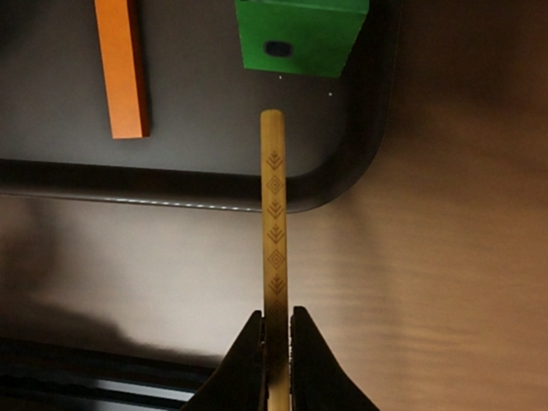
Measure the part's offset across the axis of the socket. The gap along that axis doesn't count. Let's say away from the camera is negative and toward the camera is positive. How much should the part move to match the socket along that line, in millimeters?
-2.9 mm

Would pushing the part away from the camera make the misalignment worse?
No

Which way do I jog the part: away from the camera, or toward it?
away

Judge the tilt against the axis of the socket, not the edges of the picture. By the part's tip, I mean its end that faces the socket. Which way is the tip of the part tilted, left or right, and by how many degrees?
Left, 7 degrees

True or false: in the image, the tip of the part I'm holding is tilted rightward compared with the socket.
False

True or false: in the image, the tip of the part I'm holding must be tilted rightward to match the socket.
True
